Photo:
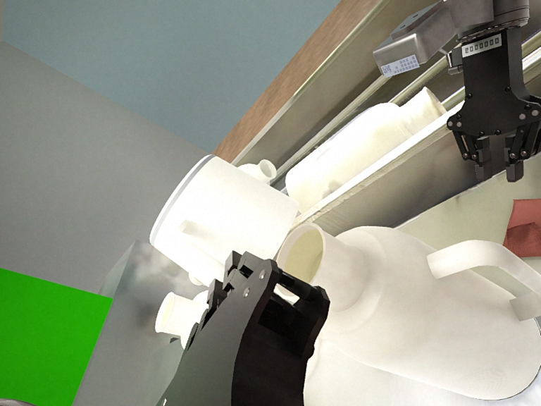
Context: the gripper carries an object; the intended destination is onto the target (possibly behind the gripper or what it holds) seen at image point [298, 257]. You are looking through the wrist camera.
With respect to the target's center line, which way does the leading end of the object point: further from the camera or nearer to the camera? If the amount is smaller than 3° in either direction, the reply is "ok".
Nearer
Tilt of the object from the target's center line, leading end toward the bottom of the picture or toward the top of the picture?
Down
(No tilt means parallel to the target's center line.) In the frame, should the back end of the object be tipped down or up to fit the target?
down
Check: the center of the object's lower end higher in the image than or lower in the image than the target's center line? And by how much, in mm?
Lower, 5.5 mm
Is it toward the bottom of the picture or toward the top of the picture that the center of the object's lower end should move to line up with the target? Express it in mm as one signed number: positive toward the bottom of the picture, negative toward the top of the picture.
-5.5
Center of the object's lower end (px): (265, 251)
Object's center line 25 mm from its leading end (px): (238, 233)
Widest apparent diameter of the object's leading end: 121 px
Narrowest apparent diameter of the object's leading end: 17 px
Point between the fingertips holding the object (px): (233, 269)
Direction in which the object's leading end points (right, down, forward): [0.83, 0.55, 0.07]
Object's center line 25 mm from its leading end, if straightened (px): (238, 239)
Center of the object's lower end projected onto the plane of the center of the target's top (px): (293, 263)
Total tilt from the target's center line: 23°
